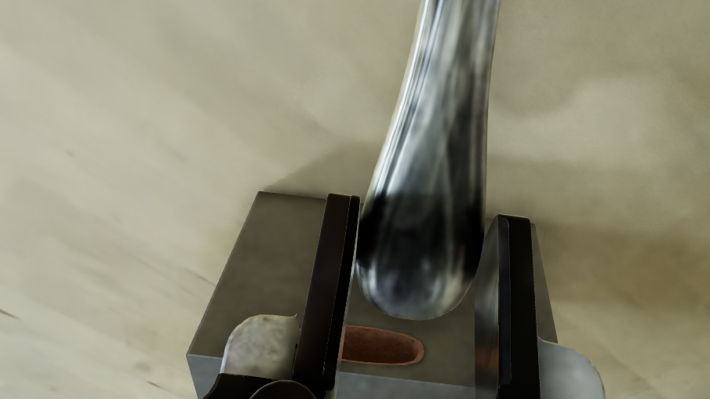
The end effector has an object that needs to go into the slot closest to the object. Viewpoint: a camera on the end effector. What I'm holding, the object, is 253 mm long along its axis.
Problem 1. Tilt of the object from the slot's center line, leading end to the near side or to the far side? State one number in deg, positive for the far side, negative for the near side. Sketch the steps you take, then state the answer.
Leading end at (406, 315)
50 mm back along its center line: (439, 133)
If it were straight, that would be at (434, 149)
The difference has a component of 18.6 px to the far side
At about 2.87 px/mm, that's 18.6 / 2.87 = 6.5 mm
Its tail end leans asin(6.5 / 50) = 7° that way, so its leading end points to the near side
So: -7
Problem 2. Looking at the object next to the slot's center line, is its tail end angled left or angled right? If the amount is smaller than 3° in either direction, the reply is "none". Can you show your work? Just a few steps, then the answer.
Leading end at (406, 315)
50 mm back along its center line: (439, 133)
If it were straight, that would be at (434, 149)
The difference has a component of 4.7 px right
At about 5.22 px/mm, that's 4.7 / 5.22 = 0.9 mm
Its tail end leans asin(0.9 / 50) = 1° that way, so its leading end points left
So: none
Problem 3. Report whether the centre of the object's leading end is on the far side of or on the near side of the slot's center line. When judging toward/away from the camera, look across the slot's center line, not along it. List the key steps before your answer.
Leading end at (406, 315), slot at (359, 343)
Gap along the axis ≈ 16.6 mm
Pushed straight in, it lands at (399, 354)
Its miss has a component of 5.4 px to the near side
Scale that way ≈ 3.22 px/mm
Offset = 5.4 / 3.22 = 1.7 mm
So: near side
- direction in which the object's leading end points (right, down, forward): [-0.12, 0.84, 0.53]
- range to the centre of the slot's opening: 14.7 cm
